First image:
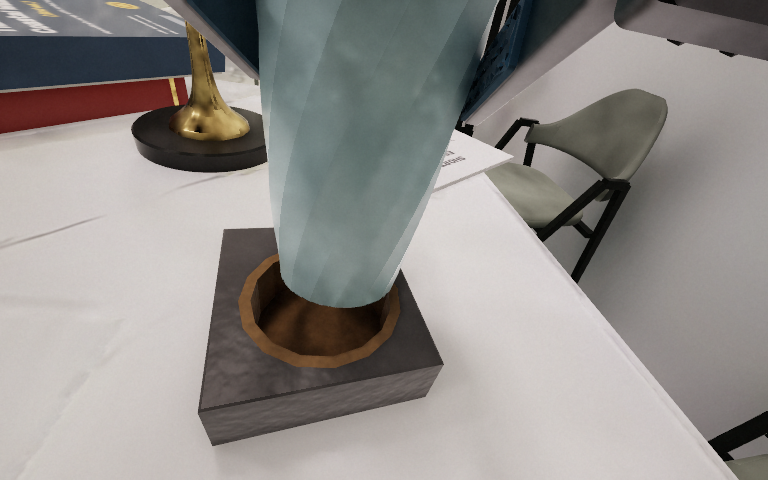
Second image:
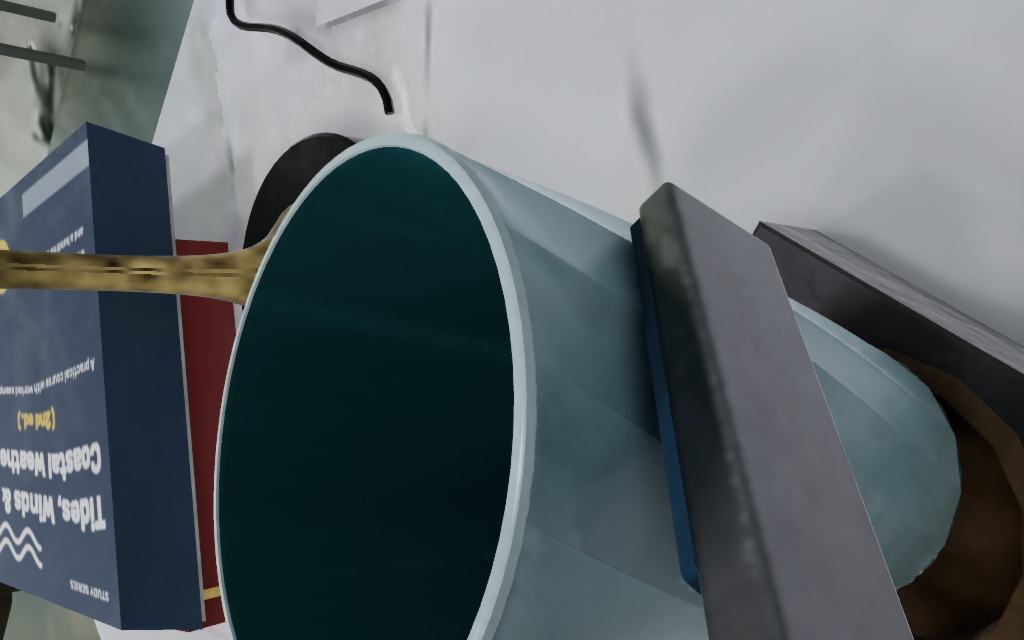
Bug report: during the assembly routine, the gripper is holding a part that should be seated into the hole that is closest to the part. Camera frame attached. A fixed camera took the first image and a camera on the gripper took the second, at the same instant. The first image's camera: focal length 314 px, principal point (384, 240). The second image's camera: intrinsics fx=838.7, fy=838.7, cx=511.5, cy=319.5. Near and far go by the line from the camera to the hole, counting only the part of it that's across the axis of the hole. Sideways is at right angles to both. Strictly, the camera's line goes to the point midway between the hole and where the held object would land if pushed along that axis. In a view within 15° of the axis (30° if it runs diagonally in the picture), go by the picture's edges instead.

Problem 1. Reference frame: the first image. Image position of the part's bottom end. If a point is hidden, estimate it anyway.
(338, 270)
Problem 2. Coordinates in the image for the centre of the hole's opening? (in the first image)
(323, 294)
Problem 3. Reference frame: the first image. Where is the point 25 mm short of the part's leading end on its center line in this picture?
(344, 228)
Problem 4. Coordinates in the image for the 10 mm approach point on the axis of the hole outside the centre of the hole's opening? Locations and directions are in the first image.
(325, 281)
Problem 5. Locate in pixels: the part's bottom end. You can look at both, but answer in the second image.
(829, 468)
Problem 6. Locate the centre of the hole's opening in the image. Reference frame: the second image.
(855, 516)
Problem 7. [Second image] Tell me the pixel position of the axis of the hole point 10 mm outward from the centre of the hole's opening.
(837, 524)
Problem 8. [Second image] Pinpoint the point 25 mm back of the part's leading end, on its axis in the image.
(765, 464)
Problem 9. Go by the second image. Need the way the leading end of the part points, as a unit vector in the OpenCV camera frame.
[0.77, 0.15, 0.62]
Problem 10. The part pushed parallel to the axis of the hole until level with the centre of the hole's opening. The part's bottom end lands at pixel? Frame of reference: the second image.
(842, 464)
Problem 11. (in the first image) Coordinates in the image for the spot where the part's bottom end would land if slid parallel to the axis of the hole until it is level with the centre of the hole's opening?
(337, 280)
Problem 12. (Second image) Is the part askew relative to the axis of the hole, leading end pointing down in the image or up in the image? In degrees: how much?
11 degrees down
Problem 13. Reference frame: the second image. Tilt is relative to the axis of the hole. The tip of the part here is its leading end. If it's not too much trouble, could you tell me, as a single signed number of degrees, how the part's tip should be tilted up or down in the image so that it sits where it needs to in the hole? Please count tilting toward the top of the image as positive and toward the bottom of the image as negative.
+11°
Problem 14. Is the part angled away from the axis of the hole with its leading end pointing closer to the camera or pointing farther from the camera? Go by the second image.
Closer
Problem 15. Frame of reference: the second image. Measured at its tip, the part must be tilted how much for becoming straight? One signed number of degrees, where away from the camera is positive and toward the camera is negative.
+2°
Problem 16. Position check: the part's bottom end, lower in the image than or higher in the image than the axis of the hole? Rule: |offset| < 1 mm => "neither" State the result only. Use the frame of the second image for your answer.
Higher
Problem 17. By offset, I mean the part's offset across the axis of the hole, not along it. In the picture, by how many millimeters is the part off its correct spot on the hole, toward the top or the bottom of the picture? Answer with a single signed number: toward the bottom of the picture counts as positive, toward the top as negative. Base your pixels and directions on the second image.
-11.9 mm
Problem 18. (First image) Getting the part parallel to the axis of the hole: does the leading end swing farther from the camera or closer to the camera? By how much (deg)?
11 degrees farther
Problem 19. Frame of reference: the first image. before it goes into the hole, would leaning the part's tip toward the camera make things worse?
yes
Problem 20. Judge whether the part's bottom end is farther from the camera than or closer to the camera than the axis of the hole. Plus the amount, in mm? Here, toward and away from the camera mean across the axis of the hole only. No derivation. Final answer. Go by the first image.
10.5 mm farther
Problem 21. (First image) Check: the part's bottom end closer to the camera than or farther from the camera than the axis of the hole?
Farther
